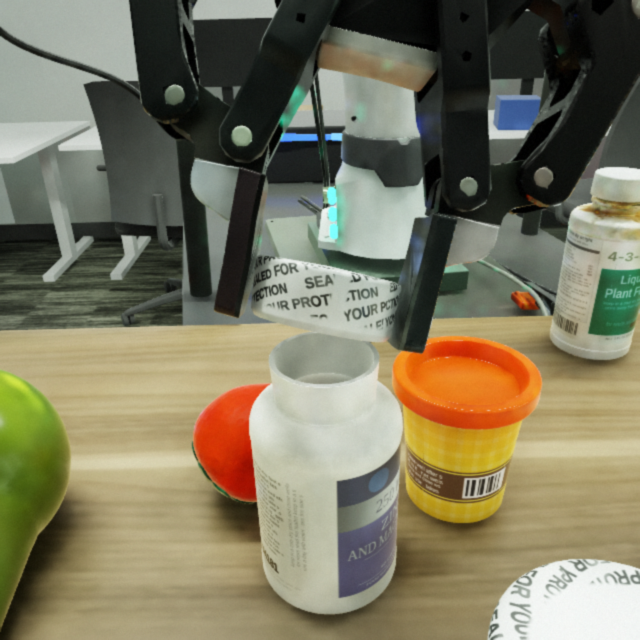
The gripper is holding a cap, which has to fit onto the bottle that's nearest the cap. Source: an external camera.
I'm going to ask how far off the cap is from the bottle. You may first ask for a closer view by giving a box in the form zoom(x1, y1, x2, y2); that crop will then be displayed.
zoom(250, 220, 480, 450)
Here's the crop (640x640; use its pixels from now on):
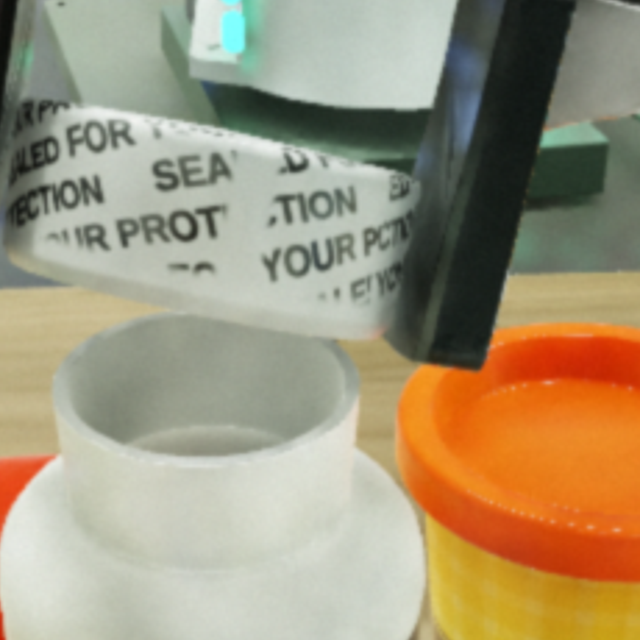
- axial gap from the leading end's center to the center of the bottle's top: 10.0 mm

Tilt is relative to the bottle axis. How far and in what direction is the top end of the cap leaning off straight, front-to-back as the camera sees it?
23° away from the camera

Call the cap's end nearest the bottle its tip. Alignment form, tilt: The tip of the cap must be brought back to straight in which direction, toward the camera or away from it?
The tip must be brought back 23° away from the camera.
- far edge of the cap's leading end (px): x=180, y=283
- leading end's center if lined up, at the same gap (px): x=203, y=293
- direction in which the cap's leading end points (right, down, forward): [-0.19, 0.98, 0.07]

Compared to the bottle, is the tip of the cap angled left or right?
Left.

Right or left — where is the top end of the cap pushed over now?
It is pushed over to the right.
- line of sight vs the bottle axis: 59°
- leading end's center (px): x=195, y=301
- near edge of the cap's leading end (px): x=215, y=324
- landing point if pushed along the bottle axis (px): x=198, y=388
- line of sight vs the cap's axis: 85°
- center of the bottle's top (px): x=205, y=379
